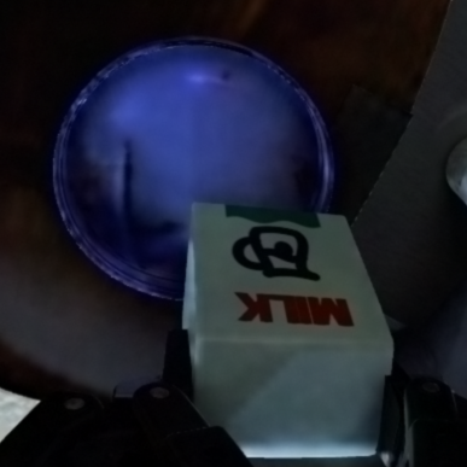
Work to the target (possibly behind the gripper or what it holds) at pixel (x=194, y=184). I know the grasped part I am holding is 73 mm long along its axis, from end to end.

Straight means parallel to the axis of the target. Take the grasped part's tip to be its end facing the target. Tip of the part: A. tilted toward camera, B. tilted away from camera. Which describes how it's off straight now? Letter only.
A
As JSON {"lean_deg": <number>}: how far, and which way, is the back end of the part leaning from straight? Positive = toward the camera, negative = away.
{"lean_deg": -8.5}
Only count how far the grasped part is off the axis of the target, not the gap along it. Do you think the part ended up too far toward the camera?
No
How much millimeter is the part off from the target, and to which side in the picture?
16.3 mm to the right
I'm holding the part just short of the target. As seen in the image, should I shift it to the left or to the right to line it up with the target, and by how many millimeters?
To the left, 16.3 mm
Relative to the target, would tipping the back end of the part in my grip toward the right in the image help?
Yes
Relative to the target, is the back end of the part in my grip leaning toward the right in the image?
No
